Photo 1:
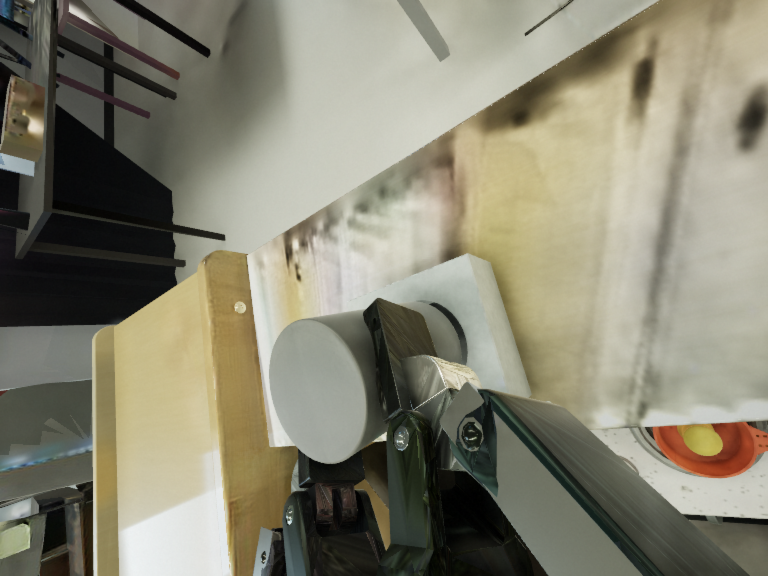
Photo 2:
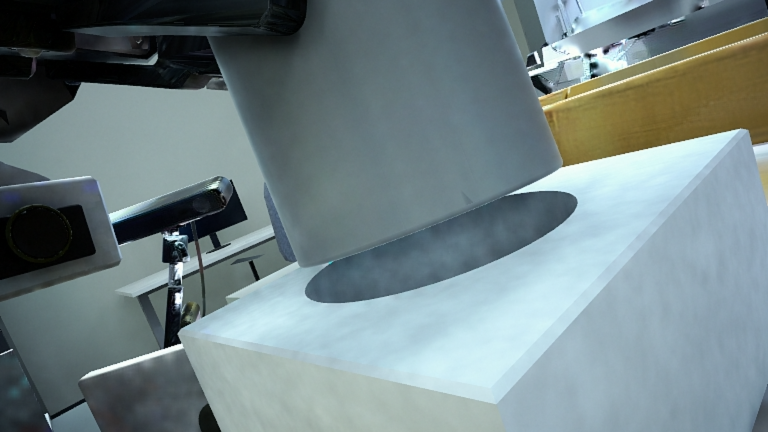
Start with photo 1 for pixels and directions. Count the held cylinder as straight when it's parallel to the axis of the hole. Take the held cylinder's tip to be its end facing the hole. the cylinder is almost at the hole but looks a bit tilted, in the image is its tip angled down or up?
its tip is angled up.
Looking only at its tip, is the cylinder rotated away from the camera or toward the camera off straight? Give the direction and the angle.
Toward the camera, 3°
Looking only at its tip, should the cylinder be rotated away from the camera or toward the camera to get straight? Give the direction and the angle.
Away from the camera, 3°
